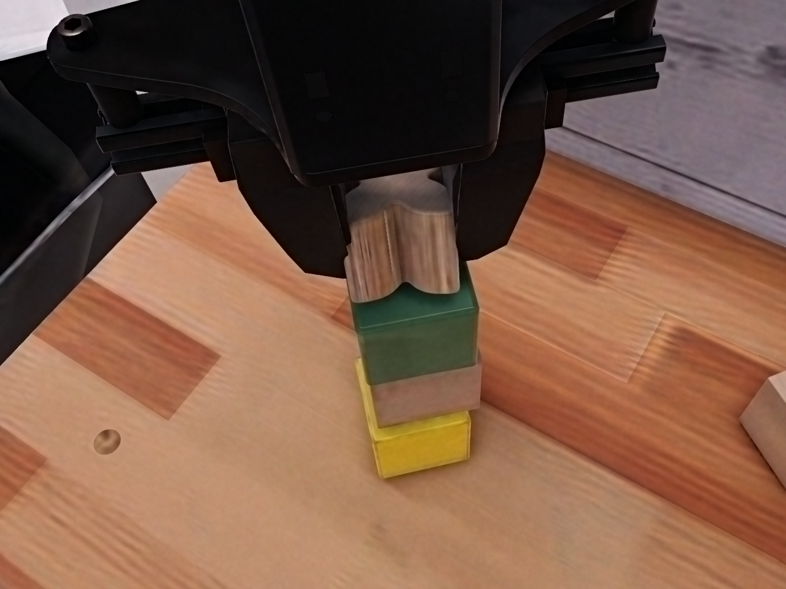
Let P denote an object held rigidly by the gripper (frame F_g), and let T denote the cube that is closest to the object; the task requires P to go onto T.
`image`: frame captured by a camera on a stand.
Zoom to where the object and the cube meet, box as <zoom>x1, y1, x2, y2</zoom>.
<zoom>240, 150, 530, 440</zoom>
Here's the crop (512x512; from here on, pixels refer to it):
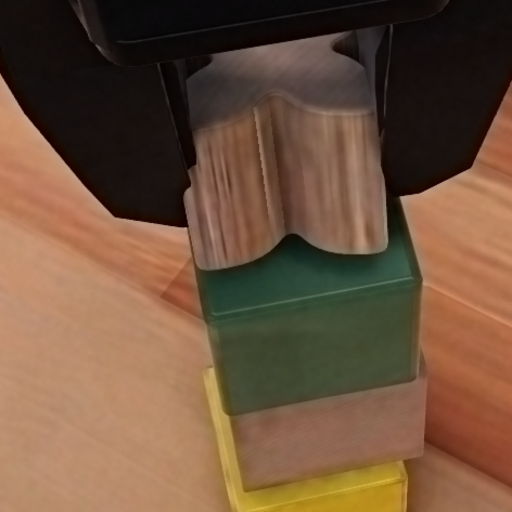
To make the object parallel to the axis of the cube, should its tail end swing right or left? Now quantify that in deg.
1° right
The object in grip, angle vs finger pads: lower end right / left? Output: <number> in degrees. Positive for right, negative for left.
-1
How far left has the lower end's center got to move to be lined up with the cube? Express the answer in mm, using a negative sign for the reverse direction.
-0.5
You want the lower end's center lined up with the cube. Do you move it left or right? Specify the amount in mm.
0.5 mm right
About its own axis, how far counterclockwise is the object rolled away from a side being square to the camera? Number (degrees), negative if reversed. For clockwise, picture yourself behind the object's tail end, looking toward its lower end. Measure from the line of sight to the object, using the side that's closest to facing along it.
-2
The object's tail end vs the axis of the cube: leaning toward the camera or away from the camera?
away
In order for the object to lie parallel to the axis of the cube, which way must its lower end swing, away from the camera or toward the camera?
away
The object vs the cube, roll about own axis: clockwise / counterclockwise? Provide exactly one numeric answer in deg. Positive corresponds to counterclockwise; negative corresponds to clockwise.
-7
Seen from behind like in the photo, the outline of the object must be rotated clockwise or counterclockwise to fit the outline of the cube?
counterclockwise
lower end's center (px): [288, 195]
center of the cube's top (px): [293, 209]
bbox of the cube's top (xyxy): [171, 105, 425, 323]
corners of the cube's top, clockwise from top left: [171, 143], [375, 105], [425, 281], [204, 323]
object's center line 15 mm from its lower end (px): [278, 110]
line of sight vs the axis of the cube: 34°
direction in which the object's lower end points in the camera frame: [0.09, 0.67, 0.74]
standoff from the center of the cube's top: 3.6 mm
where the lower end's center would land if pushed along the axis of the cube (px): [290, 210]
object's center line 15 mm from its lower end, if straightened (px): [282, 125]
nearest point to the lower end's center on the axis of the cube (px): [292, 194]
